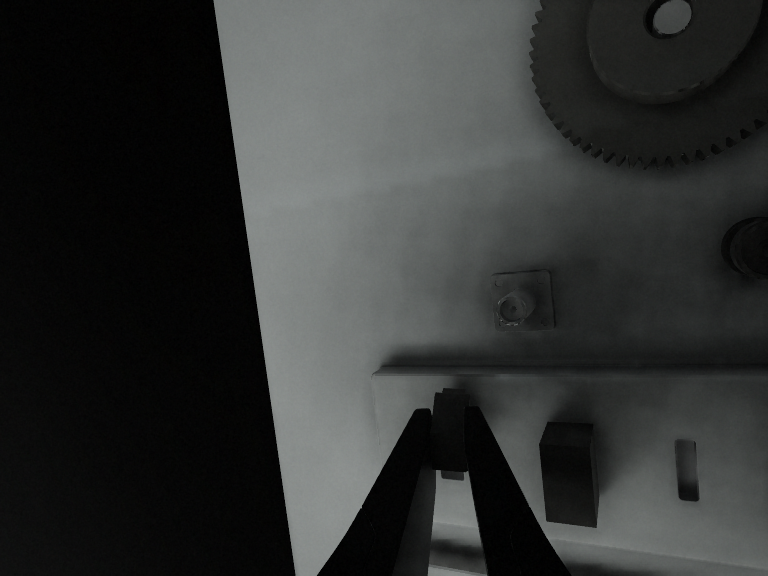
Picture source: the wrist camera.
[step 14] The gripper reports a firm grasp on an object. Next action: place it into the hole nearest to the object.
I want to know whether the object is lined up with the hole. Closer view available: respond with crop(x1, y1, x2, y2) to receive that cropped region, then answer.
crop(350, 310, 560, 520)
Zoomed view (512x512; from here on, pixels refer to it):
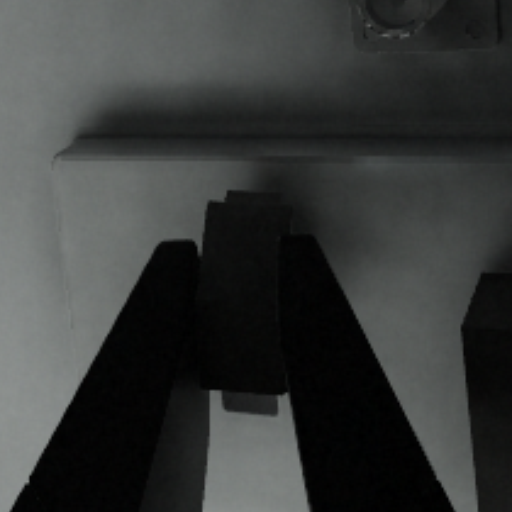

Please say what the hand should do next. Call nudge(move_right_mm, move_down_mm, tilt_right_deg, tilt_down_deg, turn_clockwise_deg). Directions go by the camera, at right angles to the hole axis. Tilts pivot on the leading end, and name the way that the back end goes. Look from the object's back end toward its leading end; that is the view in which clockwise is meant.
nudge(-2.2, 12.0, -14, 3, -6)

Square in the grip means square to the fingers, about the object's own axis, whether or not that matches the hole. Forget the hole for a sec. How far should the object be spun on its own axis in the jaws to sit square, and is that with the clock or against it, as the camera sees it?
6 degrees against the clock

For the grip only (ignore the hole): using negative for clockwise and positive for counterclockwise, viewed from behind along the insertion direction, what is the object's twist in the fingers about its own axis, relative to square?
-6°

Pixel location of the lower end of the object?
[253, 264]

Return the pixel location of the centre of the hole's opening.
[242, 341]

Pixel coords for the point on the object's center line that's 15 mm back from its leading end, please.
[246, 309]

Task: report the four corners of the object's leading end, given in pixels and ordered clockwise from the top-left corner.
[227, 190], [281, 193], [279, 337], [226, 333]

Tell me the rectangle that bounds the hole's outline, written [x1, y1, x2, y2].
[206, 267, 279, 416]

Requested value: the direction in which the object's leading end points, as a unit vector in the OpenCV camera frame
[0.19, -0.09, 0.98]

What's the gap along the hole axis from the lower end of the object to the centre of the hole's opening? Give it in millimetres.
3.0 mm

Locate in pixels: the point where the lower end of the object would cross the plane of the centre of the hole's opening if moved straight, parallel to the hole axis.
[260, 255]

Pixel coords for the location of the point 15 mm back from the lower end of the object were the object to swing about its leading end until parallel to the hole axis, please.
[213, 311]
